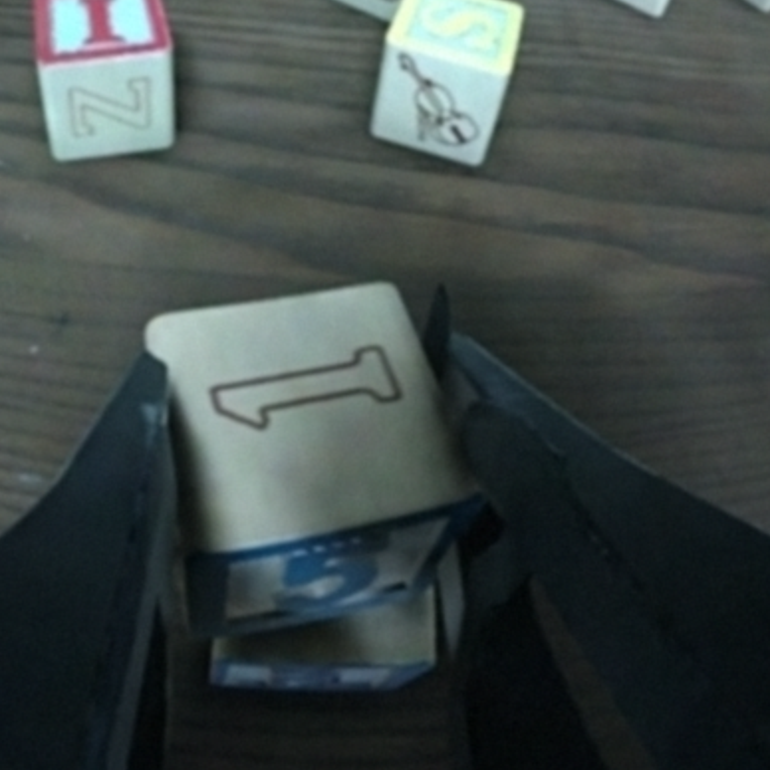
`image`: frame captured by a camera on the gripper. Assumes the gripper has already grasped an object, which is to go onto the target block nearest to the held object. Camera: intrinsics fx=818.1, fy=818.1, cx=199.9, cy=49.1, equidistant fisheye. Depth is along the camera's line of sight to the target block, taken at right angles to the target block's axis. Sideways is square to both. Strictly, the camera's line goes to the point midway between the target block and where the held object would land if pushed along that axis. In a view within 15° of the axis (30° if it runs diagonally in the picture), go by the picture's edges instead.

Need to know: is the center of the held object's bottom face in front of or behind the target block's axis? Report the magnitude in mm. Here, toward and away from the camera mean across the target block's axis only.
1.4 mm behind
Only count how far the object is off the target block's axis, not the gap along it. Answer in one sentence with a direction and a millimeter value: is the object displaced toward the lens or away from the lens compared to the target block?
It is displaced 1.4 mm away from the lens.
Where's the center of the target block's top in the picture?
[331, 562]
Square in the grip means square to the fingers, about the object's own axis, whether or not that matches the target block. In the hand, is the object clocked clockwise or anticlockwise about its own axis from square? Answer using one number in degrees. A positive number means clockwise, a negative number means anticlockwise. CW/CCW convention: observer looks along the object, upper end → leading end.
-10
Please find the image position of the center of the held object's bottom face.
[285, 520]
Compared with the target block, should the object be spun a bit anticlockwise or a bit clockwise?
clockwise
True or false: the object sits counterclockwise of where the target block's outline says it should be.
True.
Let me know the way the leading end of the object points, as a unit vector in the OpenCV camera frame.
[0.00, 0.84, 0.54]
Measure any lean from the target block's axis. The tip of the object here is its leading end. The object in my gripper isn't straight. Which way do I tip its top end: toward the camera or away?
Toward the camera.
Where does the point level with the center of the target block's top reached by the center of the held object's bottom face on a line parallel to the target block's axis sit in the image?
[281, 534]
